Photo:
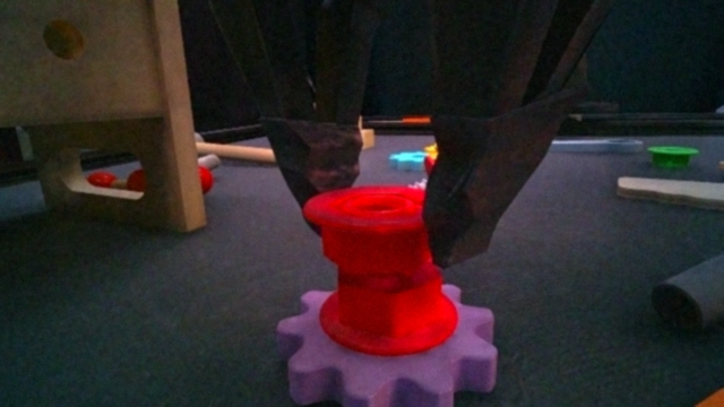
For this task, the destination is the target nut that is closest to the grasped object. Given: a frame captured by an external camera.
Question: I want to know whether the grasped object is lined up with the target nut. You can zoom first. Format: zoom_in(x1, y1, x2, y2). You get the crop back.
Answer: zoom_in(270, 180, 480, 390)
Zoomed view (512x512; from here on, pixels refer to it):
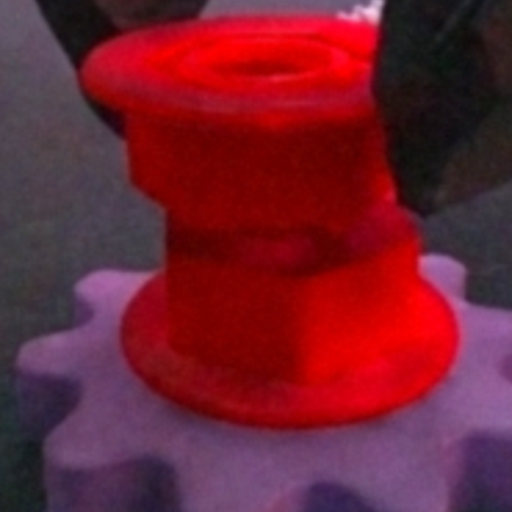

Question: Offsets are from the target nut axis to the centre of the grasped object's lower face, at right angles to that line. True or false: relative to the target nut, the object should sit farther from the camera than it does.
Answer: True

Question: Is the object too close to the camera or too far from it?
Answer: Too close

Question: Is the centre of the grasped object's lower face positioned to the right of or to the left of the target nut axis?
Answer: left

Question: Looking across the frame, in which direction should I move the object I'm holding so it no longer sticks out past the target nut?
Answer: To the right.

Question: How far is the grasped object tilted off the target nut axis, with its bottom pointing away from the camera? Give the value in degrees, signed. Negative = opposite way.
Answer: 0
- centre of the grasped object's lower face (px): x=266, y=177
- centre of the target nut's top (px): x=287, y=213
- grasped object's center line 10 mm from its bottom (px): x=265, y=80
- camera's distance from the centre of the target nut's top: 10.1 cm
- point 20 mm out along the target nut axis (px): x=285, y=20
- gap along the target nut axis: 4 mm
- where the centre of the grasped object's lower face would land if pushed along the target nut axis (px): x=267, y=218
